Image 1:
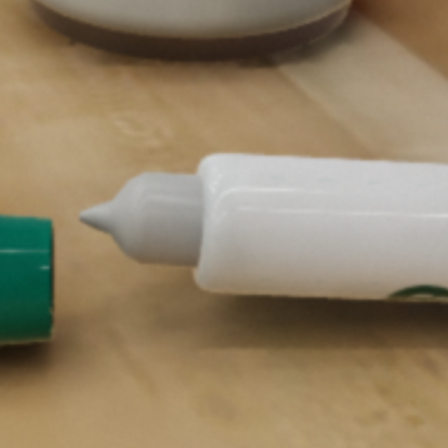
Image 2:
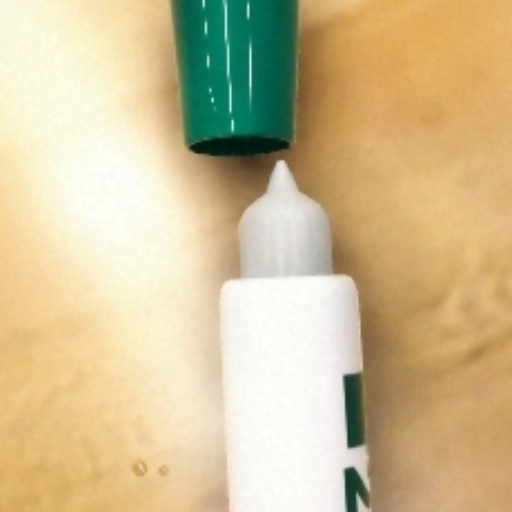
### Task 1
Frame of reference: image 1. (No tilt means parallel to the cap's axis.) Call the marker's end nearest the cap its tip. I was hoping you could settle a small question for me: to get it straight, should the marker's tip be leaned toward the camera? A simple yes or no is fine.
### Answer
No
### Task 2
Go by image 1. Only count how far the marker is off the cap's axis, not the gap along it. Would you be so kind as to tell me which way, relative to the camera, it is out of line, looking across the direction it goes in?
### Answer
Away from the camera
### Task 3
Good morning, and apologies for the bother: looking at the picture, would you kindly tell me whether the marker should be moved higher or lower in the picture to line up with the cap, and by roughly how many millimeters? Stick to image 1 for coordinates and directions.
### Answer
Lower, by 8 mm
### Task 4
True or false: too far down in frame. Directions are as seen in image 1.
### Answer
False
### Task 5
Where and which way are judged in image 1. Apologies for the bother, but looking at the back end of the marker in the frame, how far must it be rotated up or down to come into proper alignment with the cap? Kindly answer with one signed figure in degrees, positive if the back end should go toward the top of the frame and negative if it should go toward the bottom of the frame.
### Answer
+3°
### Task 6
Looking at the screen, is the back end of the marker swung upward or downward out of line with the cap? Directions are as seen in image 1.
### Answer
downward
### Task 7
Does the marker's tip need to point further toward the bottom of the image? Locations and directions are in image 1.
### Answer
Yes
